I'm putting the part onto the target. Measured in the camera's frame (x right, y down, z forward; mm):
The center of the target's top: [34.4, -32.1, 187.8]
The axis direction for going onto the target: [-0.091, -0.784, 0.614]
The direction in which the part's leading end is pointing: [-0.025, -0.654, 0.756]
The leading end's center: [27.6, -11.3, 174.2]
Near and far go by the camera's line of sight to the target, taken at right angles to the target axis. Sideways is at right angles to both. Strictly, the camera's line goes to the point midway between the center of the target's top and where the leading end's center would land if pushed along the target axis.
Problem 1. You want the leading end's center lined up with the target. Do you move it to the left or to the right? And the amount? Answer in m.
0.009 m right
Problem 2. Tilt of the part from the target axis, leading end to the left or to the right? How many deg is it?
0.1° right
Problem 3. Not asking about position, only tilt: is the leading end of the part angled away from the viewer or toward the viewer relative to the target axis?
Away
